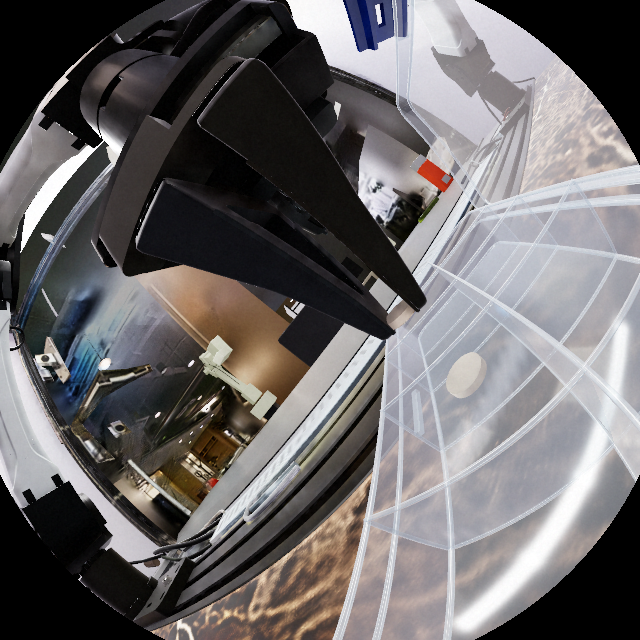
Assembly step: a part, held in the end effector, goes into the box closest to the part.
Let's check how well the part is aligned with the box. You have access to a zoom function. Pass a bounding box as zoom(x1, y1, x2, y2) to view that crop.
zoom(310, 220, 520, 430)
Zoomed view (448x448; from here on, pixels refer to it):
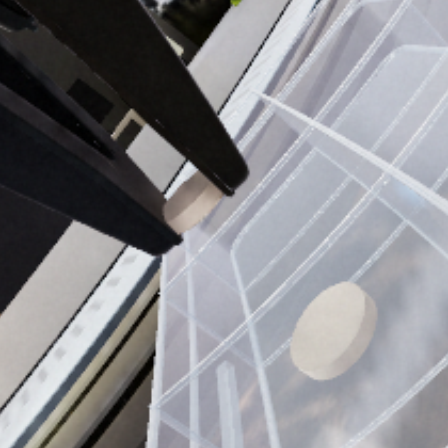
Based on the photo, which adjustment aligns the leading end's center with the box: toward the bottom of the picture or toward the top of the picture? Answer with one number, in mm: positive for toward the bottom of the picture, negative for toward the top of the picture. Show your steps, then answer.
Leading end at [204, 210], box at [226, 188]
Gap along the axis ≈ 1.2 mm
Pushed straight in, it lands at [210, 215]
Its miss has a component of 31.6 px toward the bottom of the picture
Scale that way ≈ 6.64 px/mm
Offset = 31.6 / 6.64 = 4.8 mm
=> -4.8
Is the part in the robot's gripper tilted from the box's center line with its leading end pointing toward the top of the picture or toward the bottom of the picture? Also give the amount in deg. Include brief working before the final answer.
Leading end at [204, 210]
10 mm back along its center line: [157, 163]
If it were straight, that would be at [152, 168]
The difference has a component of 6.8 px toward the top of the picture
At about 6.88 px/mm, that's 6.8 / 6.88 = 1.0 mm
Its rear end leans asin(1.0 / 10) = 6° that way, so its leading end points toward the bottom of the picture
=> 6 deg down
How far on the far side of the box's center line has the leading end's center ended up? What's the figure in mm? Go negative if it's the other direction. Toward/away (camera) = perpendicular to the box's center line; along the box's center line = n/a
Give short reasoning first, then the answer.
Leading end at [204, 210], box at [226, 188]
Gap along the axis ≈ 1.2 mm
Pushed straight in, it lands at [210, 215]
Its miss has a component of 4.6 px to the near side
Scale that way ≈ 1.67 px/mm
Offset = 4.6 / 1.67 = 2.8 mm
=> -2.8
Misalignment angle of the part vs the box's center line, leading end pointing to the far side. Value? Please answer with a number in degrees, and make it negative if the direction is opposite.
+2
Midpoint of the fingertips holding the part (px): [201, 206]
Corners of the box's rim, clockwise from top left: [274, 104], [310, 124], [162, 291], [165, 232]
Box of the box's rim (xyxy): [162, 104, 310, 291]
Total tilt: 6 deg
